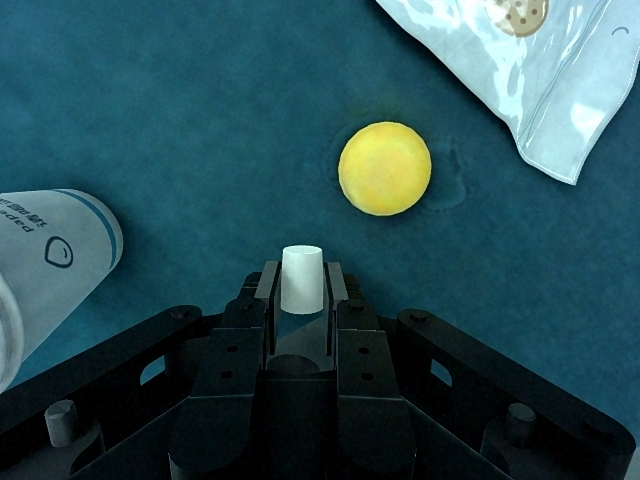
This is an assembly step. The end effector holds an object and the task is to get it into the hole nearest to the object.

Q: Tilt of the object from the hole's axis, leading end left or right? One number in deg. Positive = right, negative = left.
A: +9

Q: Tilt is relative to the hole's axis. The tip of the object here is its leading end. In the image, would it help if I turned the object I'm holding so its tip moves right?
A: No

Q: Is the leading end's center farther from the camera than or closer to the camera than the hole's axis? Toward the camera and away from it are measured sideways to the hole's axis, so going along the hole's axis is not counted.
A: farther

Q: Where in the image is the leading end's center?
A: x=301, y=305

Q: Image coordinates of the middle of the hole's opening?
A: x=293, y=371

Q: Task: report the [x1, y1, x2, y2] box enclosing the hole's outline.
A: [265, 354, 321, 390]

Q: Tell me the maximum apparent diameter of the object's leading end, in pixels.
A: 45

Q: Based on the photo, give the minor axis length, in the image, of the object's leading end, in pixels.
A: 17

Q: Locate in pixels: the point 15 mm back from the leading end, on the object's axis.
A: x=302, y=271

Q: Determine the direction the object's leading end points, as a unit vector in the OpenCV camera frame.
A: [-0.02, 0.98, 0.19]

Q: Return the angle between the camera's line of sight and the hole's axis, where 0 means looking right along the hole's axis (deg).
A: 54

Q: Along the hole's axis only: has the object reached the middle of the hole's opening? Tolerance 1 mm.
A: no

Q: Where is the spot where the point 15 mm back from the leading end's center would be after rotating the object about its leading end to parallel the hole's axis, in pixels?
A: x=307, y=273

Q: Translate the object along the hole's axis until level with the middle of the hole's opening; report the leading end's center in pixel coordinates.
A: x=294, y=348

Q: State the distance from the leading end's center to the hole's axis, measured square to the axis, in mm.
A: 15
